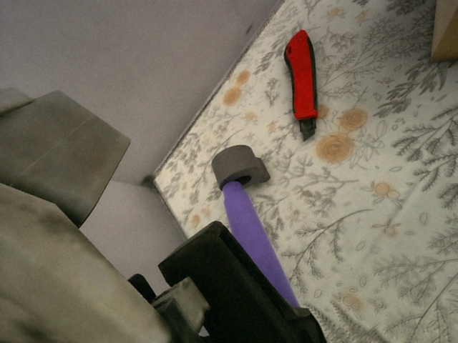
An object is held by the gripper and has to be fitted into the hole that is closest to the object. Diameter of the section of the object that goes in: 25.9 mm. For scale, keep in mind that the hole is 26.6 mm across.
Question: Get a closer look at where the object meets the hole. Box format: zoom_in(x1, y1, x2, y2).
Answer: zoom_in(170, 150, 290, 270)
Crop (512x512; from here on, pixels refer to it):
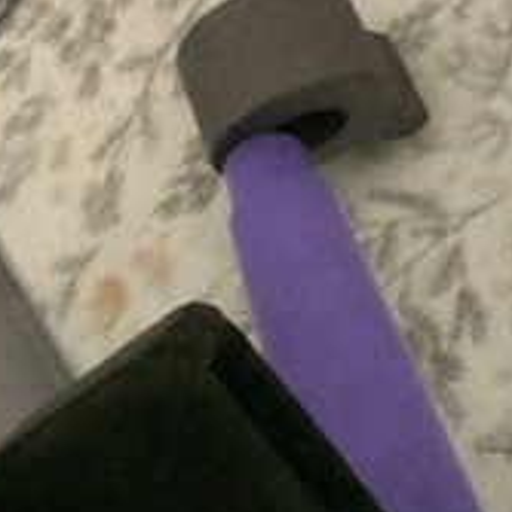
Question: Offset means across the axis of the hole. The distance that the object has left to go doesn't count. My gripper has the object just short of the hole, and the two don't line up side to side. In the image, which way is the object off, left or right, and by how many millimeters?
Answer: Left, 14 mm
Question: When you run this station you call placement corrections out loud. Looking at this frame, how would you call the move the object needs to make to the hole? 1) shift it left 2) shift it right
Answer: 2
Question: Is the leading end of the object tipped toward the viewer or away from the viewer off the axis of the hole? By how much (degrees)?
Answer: 20° away
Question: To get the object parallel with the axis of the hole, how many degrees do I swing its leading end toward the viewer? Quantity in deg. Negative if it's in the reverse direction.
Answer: 20
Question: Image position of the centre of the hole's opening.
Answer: x=305, y=133
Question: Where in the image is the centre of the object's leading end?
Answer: x=264, y=162
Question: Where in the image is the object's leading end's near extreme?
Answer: x=252, y=135
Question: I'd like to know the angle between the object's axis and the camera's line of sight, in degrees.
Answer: 47
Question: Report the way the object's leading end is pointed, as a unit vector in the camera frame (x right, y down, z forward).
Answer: [-0.24, -0.62, 0.75]
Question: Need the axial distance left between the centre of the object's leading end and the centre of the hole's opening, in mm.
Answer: 5
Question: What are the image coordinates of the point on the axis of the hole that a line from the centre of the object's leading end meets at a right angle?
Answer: x=311, y=147
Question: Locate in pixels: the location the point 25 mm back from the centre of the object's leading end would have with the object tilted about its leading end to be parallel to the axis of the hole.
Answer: x=295, y=241
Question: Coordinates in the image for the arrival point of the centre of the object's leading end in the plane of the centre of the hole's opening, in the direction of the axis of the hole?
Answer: x=259, y=148
